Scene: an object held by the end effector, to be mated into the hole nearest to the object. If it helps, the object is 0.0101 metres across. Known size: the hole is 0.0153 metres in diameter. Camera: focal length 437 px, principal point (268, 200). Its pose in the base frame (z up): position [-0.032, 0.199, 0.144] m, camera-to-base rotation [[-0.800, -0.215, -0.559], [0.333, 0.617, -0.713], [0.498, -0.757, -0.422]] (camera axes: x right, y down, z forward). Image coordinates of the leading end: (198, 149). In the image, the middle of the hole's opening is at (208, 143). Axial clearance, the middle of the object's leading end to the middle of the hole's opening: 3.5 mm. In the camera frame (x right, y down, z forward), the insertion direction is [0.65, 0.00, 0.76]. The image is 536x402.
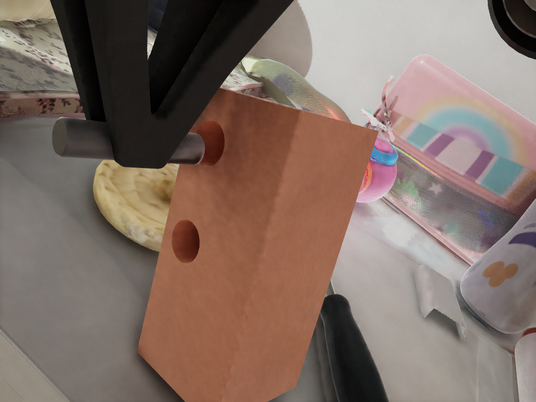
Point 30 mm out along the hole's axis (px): (127, 132)
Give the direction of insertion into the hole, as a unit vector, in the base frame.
[-0.95, -0.32, 0.00]
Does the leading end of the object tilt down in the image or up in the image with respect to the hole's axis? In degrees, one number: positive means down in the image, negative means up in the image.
-1
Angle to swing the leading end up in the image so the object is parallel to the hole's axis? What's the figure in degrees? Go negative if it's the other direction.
-1
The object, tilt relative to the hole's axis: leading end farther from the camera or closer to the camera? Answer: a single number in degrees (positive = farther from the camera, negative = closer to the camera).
-1
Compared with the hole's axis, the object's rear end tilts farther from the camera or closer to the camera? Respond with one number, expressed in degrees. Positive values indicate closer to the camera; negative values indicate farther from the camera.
-1
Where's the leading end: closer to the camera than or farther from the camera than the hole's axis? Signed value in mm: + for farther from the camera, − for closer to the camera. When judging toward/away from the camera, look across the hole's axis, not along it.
0.6
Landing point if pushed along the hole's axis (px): (206, 150)
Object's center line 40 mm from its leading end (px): (77, 138)
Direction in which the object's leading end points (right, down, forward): [0.67, -0.02, 0.74]
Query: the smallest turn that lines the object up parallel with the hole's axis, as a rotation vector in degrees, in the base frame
[1, -2, 0]
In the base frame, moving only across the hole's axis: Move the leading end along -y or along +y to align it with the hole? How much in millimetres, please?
-y, 0.7 mm
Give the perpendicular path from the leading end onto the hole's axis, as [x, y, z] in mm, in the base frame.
[0.2, -0.7, 2.3]
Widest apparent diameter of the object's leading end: 31 px
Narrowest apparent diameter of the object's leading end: 20 px
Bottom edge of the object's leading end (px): (197, 165)
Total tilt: 2°
